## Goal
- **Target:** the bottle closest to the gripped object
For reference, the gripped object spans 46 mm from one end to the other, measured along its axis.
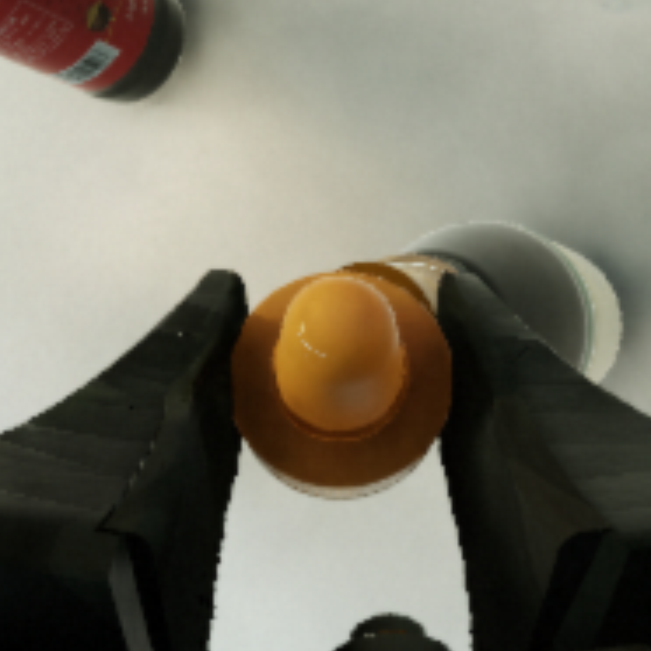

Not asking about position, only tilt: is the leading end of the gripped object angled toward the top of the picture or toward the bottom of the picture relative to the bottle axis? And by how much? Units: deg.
Down, 13°
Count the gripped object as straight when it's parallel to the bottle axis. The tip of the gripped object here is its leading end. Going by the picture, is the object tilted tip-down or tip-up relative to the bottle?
tip-down
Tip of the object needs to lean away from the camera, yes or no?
No
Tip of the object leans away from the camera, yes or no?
Yes
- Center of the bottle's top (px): (365, 336)
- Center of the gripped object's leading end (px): (340, 401)
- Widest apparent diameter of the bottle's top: 149 px
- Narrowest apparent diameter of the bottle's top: 138 px
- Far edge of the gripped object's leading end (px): (238, 398)
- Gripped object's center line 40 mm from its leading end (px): (339, 333)
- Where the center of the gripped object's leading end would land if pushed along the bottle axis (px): (370, 395)
